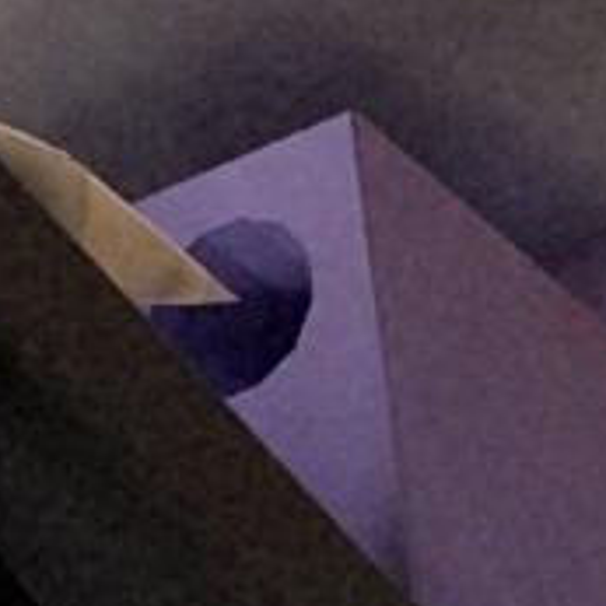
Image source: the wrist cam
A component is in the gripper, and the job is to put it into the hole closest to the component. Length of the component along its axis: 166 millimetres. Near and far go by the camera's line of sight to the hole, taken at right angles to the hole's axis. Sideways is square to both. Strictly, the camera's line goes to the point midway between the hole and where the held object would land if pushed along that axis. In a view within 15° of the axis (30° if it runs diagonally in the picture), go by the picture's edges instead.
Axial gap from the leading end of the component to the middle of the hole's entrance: 6 mm
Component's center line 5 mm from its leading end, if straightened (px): [184, 260]
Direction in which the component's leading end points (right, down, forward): [0.65, 0.30, 0.69]
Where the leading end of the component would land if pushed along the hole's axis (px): [305, 347]
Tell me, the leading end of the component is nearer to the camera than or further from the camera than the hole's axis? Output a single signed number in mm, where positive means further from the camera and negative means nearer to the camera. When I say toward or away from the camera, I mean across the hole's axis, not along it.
-6
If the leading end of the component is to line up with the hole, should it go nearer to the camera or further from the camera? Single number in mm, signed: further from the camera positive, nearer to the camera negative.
6
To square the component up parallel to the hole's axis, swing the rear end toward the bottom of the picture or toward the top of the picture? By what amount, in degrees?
10° up
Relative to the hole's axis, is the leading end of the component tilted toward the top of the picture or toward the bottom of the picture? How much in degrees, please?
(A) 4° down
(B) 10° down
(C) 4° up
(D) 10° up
D
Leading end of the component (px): [241, 301]
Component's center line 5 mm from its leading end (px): [178, 279]
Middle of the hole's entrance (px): [228, 307]
